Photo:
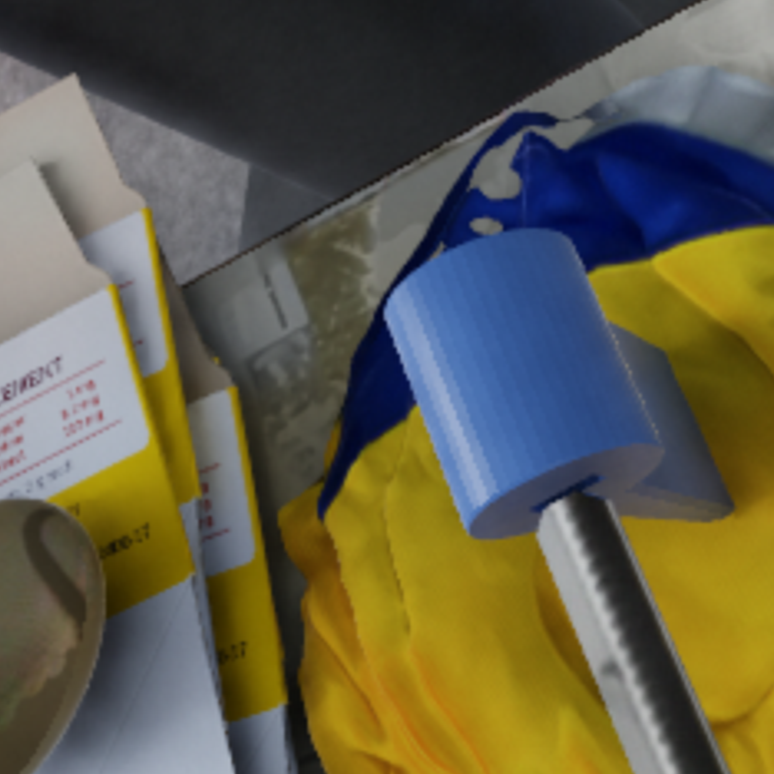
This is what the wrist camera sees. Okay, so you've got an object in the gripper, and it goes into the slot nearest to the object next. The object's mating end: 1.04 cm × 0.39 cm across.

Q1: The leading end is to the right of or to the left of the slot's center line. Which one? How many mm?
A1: 0.5 mm left

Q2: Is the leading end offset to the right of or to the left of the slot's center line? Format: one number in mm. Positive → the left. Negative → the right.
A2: 0.5

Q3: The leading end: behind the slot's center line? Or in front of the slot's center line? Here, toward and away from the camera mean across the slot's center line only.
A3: In front

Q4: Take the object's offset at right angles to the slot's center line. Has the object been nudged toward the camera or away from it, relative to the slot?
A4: Toward it

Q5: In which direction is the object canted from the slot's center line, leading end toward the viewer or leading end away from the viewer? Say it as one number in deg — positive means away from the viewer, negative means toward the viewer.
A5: -1

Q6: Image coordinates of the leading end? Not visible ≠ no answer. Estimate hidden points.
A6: (566, 500)

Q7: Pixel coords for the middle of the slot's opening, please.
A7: (567, 493)

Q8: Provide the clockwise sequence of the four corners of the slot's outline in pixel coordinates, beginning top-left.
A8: (527, 510), (593, 473), (607, 476), (542, 512)

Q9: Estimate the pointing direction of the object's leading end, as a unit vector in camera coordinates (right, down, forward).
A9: [-0.41, -0.85, 0.33]

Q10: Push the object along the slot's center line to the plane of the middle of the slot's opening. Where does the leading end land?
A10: (559, 481)
